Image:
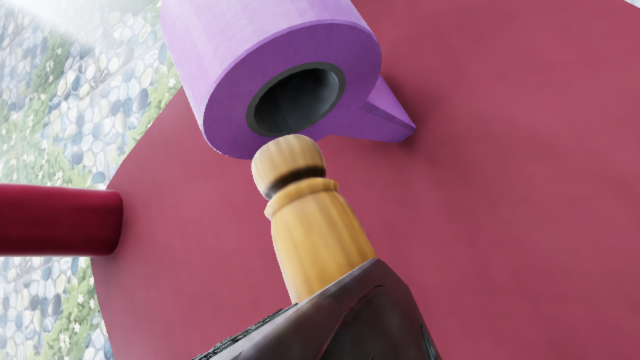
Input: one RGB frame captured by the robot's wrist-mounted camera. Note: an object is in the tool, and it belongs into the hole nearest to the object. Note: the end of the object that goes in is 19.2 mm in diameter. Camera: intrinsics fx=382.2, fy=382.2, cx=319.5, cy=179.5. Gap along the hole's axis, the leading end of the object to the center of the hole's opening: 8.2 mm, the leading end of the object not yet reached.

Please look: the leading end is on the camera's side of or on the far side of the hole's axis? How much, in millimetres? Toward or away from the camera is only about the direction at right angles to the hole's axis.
3.6 mm to the far side
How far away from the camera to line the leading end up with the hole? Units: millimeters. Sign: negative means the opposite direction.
-3.6
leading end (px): (281, 150)
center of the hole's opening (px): (297, 103)
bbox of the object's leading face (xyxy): [249, 131, 312, 168]
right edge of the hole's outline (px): (338, 81)
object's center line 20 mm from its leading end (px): (310, 220)
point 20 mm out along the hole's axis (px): (332, 166)
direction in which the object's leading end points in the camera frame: [-0.38, -0.85, 0.36]
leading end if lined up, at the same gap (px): (311, 128)
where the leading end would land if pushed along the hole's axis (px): (269, 126)
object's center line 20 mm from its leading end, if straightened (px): (315, 217)
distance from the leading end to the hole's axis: 9.9 mm
